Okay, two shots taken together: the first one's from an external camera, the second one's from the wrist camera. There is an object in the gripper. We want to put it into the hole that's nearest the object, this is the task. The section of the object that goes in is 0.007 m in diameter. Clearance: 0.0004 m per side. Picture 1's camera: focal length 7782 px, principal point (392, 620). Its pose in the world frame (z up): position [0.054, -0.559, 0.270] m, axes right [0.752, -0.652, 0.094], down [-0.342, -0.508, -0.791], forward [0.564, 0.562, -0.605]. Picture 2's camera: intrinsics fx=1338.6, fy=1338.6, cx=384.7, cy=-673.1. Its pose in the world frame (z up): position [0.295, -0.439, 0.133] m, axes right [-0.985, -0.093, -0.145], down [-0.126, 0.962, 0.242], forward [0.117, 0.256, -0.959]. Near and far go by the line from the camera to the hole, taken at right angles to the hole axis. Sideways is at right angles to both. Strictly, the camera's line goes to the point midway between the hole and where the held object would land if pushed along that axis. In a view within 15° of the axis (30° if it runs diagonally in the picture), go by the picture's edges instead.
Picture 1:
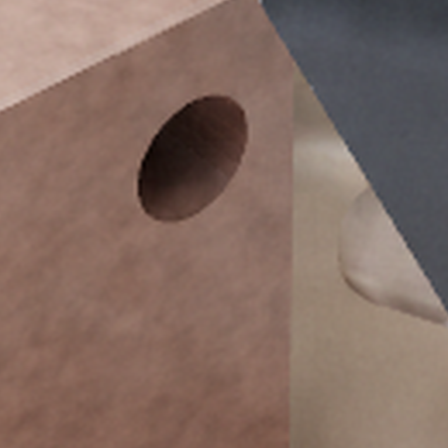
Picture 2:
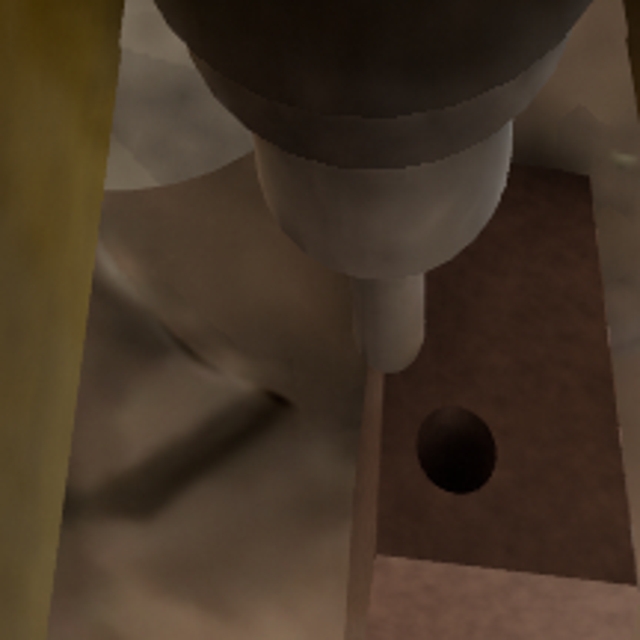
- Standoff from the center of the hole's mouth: 7.1 mm
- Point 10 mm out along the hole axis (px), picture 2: (467, 368)
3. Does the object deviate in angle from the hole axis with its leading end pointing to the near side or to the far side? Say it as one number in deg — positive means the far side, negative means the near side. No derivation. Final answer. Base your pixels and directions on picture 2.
15
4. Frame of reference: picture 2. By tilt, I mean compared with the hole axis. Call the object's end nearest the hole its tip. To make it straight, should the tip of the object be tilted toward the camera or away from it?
The tip should be tilted 15° toward the camera.
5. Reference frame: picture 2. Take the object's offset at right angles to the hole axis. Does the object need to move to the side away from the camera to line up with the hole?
No
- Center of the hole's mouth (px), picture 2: (456, 448)
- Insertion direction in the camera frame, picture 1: [-0.65, -0.51, 0.56]
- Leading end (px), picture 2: (389, 333)
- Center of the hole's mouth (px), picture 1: (192, 158)
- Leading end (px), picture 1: (380, 238)
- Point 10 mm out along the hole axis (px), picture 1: (313, 248)
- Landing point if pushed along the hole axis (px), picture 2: (382, 389)
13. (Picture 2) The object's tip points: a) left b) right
b
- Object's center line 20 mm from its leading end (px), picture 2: (386, 220)
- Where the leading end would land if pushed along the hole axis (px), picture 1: (295, 175)
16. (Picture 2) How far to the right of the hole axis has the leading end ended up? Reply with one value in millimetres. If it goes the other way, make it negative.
-7.7
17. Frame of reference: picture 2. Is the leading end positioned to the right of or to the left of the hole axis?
Left
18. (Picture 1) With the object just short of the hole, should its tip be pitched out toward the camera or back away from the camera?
Out toward the camera
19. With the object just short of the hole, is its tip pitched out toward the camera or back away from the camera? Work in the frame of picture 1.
Back away from the camera
